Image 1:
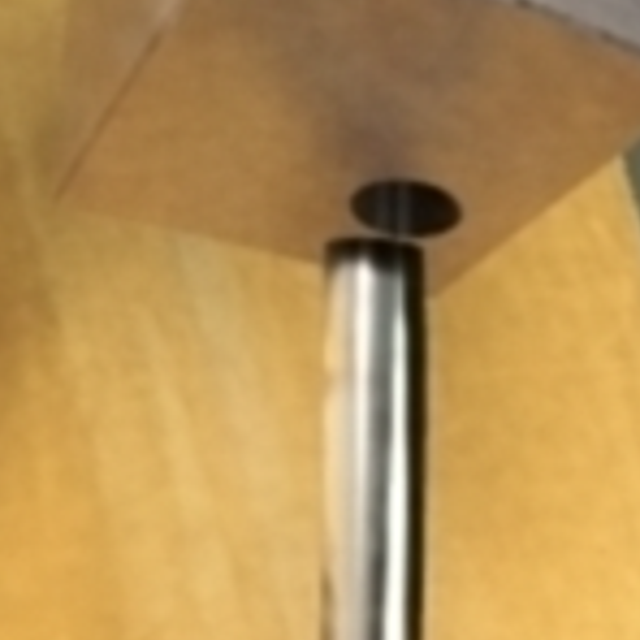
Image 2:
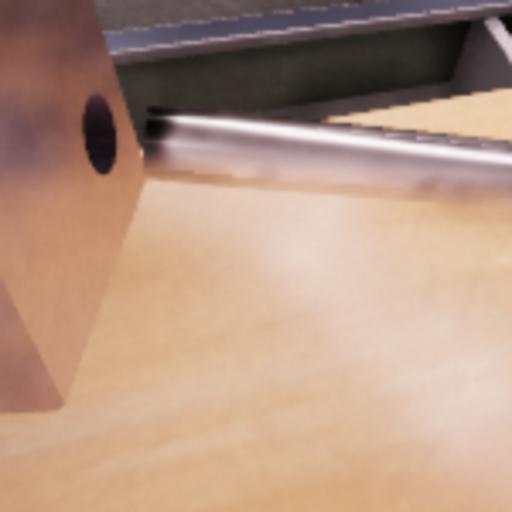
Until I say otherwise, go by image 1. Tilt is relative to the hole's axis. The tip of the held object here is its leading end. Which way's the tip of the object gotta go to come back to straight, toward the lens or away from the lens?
Away

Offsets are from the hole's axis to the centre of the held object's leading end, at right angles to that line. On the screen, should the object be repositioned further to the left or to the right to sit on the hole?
It should be repositioned further to the right.

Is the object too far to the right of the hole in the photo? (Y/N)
N

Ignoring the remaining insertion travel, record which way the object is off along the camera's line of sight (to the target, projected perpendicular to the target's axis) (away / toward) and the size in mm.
Toward, 2 mm

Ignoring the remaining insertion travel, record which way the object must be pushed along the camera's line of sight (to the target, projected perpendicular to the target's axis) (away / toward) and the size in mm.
Away, 2 mm

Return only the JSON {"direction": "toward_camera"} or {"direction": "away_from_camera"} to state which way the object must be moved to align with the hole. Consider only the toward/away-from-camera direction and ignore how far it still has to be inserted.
{"direction": "away_from_camera"}
